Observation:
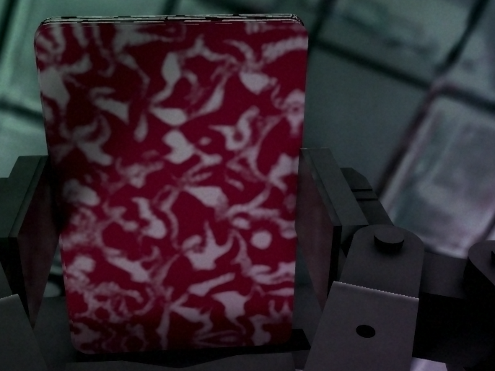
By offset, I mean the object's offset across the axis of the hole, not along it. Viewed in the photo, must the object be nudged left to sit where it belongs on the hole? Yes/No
No
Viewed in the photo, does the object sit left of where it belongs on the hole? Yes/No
Yes
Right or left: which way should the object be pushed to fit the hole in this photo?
It should be pushed to the right.
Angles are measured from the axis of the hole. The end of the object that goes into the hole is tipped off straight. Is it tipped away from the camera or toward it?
away
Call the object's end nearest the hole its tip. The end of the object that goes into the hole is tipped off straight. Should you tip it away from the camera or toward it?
toward
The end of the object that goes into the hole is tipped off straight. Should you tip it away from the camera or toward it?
toward
